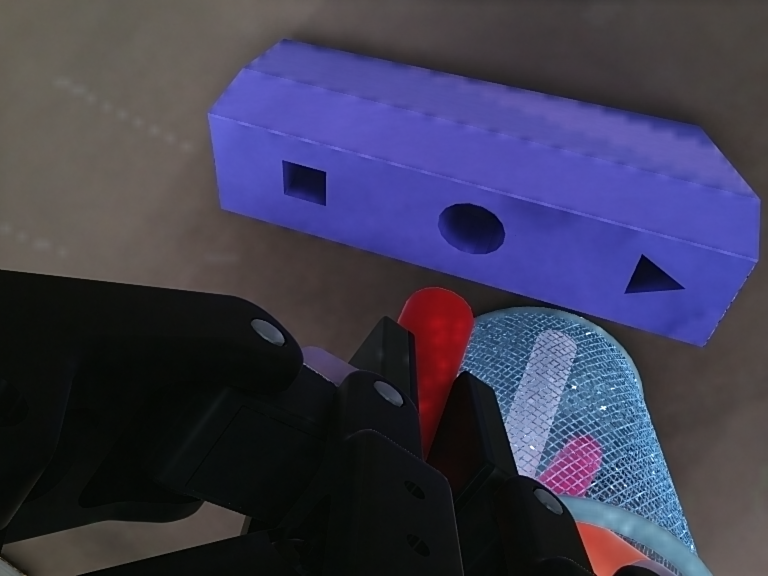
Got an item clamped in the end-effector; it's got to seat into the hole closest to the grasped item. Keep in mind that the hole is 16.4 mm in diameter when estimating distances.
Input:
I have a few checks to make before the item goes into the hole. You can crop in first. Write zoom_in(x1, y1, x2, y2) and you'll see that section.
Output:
zoom_in(330, 110, 690, 470)
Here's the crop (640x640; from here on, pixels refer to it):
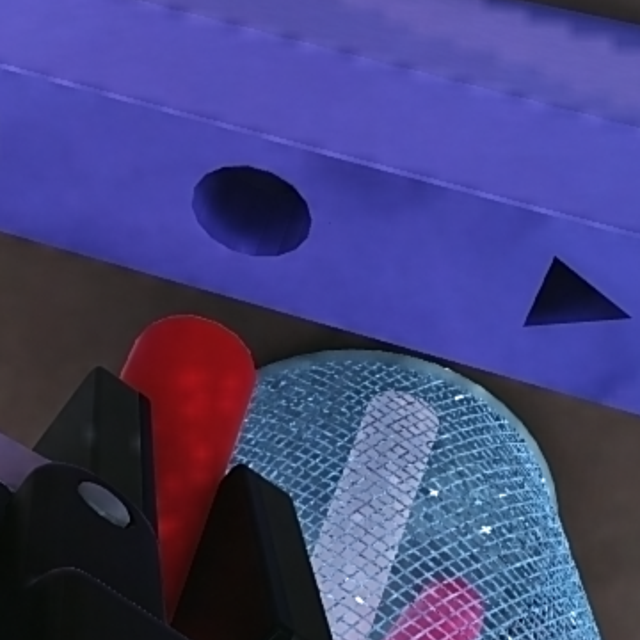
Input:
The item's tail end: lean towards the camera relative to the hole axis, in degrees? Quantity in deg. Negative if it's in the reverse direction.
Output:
7
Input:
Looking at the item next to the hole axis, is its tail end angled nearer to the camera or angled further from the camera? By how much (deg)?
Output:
Nearer, 7 deg
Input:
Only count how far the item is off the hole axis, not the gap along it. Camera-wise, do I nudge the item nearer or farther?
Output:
farther
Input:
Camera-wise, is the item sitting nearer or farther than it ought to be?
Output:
nearer
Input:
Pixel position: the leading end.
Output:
(197, 358)
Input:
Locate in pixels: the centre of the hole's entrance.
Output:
(250, 212)
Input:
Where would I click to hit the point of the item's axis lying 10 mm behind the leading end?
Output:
(175, 415)
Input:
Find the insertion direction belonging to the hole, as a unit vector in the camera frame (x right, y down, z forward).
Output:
[0.32, -0.72, 0.62]
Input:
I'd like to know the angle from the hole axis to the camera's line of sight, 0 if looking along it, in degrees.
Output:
45 deg
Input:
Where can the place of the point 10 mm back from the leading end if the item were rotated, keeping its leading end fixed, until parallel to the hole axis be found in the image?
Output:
(173, 422)
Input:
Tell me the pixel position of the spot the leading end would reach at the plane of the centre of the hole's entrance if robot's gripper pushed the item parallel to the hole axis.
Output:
(259, 192)
